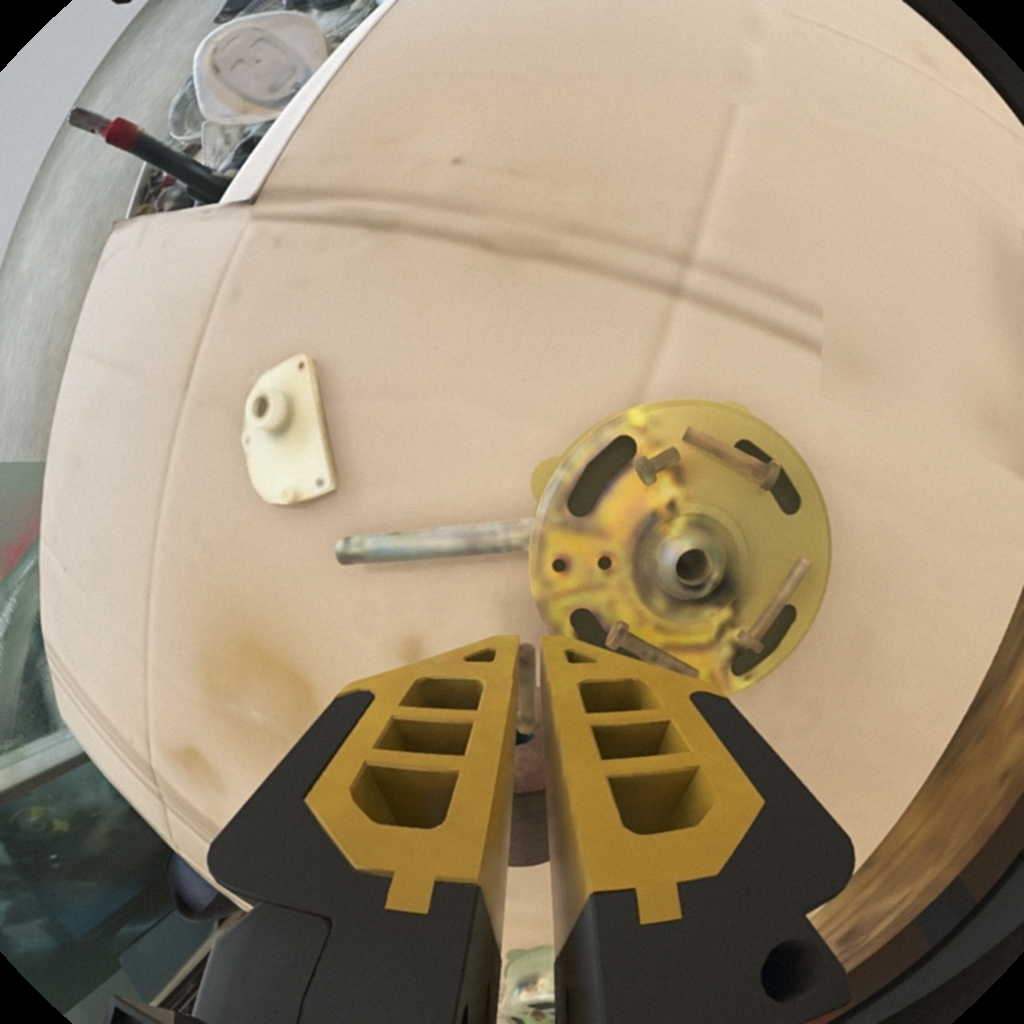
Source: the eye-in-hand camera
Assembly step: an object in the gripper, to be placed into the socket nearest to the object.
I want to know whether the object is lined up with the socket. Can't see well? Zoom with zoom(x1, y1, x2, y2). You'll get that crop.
zoom(470, 600, 680, 810)
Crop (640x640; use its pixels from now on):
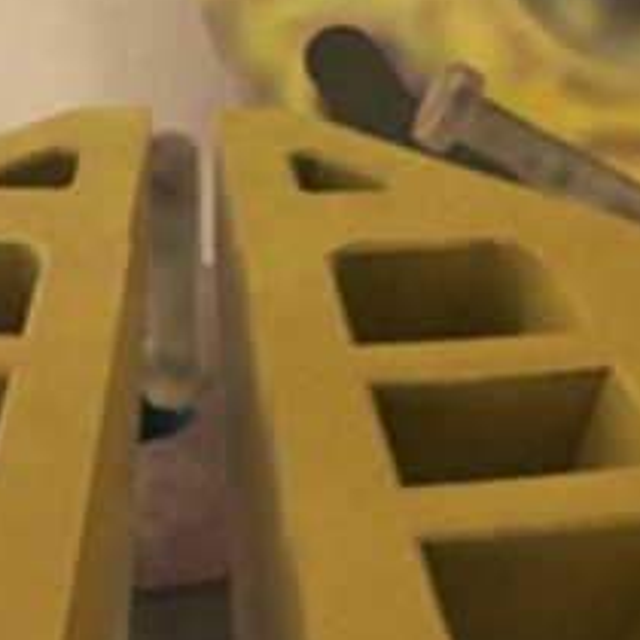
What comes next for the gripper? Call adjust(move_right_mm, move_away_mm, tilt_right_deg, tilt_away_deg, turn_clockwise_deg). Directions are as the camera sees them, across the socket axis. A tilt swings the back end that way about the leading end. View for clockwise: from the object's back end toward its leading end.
adjust(-3.0, 1.8, 1, 6, 0)
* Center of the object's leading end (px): (180, 378)
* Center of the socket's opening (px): (142, 405)
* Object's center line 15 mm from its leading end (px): (174, 242)
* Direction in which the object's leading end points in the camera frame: [0.05, 0.91, 0.42]
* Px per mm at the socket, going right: 12.8
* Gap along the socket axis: 5 mm
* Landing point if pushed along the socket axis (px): (180, 420)
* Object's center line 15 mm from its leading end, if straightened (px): (178, 228)
